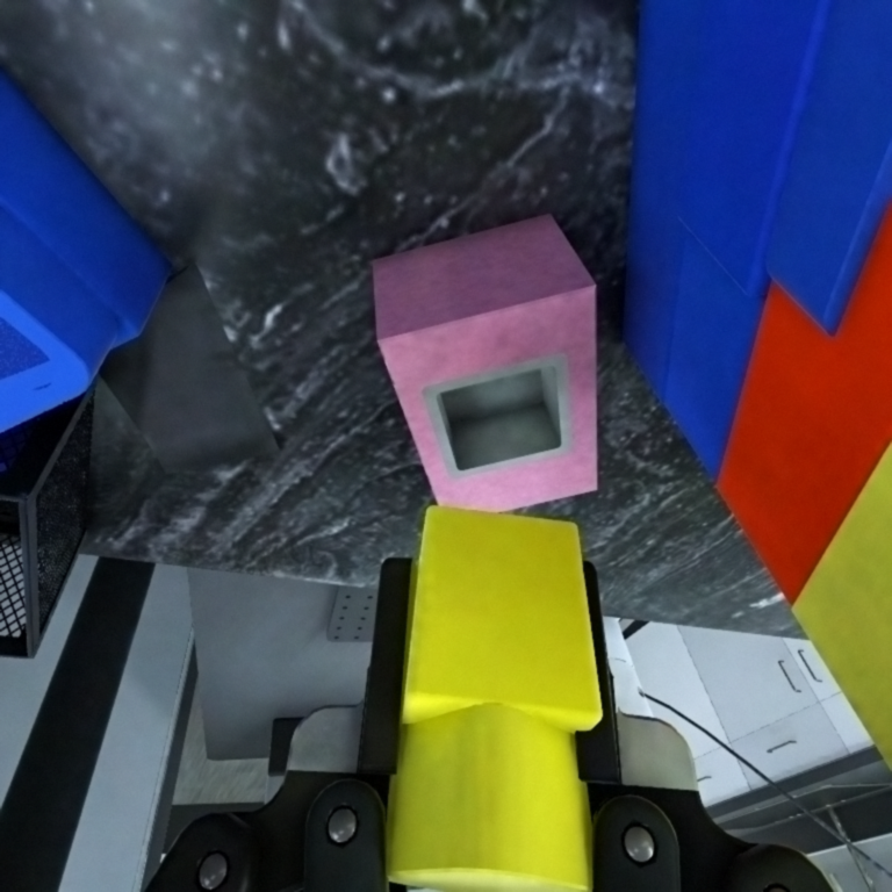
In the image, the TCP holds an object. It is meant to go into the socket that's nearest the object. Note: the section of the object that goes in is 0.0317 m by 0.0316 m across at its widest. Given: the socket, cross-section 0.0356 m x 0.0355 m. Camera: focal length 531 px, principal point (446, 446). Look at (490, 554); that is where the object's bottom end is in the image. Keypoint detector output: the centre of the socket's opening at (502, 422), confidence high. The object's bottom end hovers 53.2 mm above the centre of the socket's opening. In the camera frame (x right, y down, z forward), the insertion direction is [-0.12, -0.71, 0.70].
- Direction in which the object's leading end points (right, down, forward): [0.07, -0.71, 0.70]
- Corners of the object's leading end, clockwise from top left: (427, 503), (579, 522), (542, 596), (415, 581)
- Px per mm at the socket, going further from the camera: 2.3

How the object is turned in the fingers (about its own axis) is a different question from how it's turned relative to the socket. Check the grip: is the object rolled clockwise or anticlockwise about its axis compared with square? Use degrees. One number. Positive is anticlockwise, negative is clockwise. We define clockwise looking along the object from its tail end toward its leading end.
-9
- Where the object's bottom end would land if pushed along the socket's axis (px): (457, 402)

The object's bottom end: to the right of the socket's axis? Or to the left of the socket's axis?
Left

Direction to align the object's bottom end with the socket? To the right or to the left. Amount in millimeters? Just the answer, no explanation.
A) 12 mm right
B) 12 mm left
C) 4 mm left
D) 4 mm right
A
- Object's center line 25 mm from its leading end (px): (489, 665)

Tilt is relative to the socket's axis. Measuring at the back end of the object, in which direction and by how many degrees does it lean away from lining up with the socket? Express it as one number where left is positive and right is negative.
+11°

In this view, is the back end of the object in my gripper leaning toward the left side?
Yes

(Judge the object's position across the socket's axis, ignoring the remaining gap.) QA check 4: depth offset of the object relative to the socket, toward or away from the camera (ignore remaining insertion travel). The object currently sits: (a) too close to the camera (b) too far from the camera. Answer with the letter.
a

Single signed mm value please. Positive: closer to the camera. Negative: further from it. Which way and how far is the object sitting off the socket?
13
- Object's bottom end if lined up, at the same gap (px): (546, 570)

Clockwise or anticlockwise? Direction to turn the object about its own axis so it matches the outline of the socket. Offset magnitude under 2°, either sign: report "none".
Anticlockwise

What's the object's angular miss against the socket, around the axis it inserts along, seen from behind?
19 degrees clockwise

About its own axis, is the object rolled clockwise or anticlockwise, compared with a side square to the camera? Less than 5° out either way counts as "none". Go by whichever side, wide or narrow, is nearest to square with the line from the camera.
Clockwise
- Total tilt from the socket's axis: 11°
